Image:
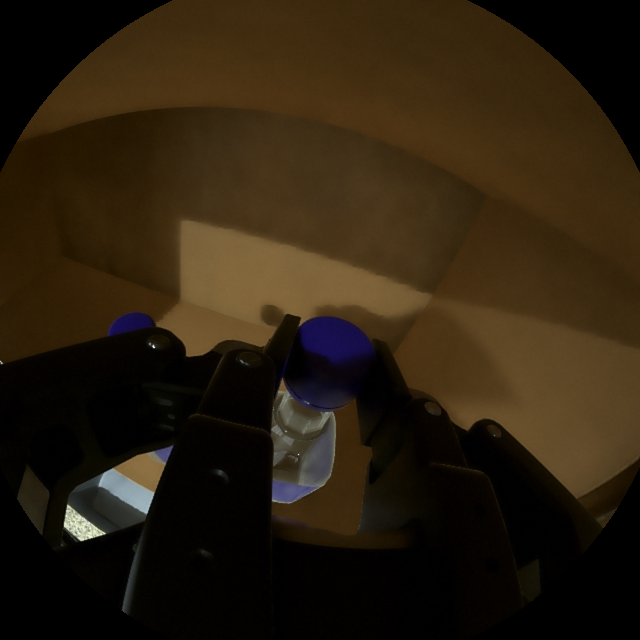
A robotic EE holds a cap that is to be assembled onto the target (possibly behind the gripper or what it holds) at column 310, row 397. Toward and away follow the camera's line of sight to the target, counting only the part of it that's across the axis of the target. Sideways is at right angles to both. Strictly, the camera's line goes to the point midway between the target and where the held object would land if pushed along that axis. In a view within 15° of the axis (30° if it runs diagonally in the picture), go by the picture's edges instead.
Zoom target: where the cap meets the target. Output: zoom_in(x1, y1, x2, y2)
zoom_in(220, 270, 420, 470)
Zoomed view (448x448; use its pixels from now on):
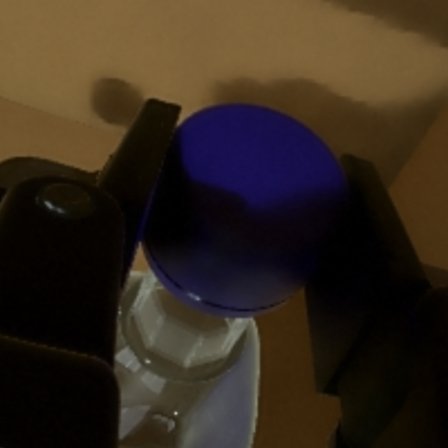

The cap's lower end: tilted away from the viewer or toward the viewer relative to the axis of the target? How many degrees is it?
away, 6.2°

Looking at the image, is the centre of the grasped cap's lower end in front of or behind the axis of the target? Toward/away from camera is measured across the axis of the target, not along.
in front

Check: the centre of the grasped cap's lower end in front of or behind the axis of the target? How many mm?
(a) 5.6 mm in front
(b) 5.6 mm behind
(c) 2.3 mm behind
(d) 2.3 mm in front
a
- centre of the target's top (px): [203, 284]
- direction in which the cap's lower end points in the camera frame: [-0.26, 0.67, 0.70]
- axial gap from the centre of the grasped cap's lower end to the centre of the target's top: 24.8 mm
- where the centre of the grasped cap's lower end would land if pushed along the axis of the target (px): [193, 304]
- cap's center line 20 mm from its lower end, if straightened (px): [266, 157]
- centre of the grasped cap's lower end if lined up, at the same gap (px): [238, 215]
